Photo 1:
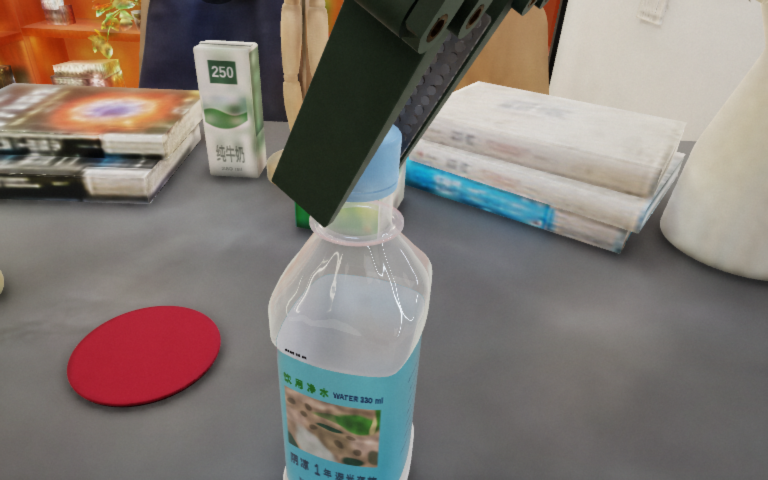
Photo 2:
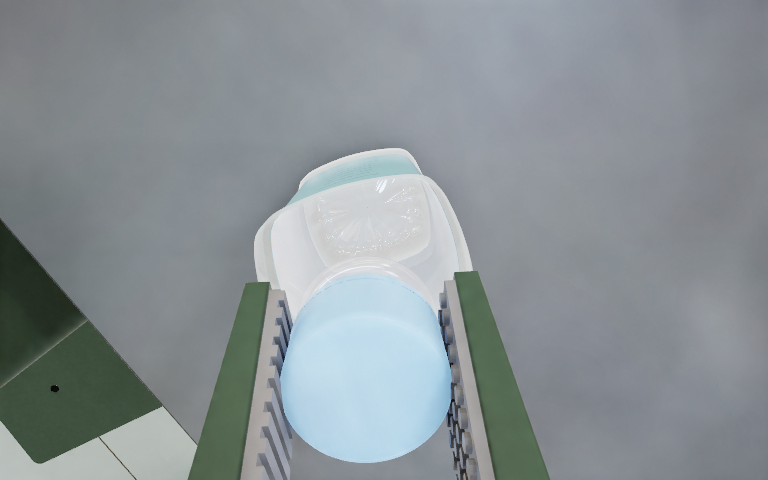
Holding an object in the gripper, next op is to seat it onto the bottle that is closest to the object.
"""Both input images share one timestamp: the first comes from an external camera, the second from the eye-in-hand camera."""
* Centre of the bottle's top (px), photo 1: (356, 218)
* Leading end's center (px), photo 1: (351, 180)
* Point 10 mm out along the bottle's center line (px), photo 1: (357, 192)
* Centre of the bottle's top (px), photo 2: (367, 325)
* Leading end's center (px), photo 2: (366, 342)
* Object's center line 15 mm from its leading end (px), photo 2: (366, 382)
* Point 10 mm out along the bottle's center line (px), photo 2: (367, 343)
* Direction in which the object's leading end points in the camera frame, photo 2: [-0.03, -0.30, 0.95]
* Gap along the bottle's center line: 13.9 mm
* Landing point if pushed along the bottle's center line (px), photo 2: (366, 316)
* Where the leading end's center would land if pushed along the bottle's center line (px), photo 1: (351, 216)

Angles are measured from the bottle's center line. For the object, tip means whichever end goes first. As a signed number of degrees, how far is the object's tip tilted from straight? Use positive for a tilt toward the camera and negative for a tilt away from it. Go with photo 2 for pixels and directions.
+3°

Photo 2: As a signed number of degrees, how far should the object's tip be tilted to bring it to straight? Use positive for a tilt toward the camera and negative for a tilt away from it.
-3°

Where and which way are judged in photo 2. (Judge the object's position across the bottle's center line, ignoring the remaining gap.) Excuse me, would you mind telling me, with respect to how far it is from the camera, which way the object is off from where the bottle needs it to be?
Too near the camera

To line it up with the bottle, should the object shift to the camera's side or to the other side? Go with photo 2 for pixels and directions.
the other side

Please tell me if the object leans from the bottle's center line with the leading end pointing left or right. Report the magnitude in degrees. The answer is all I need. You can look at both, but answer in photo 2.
0°

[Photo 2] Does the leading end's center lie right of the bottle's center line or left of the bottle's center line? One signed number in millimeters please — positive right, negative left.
-0.1

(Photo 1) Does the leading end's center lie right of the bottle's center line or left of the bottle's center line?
Left
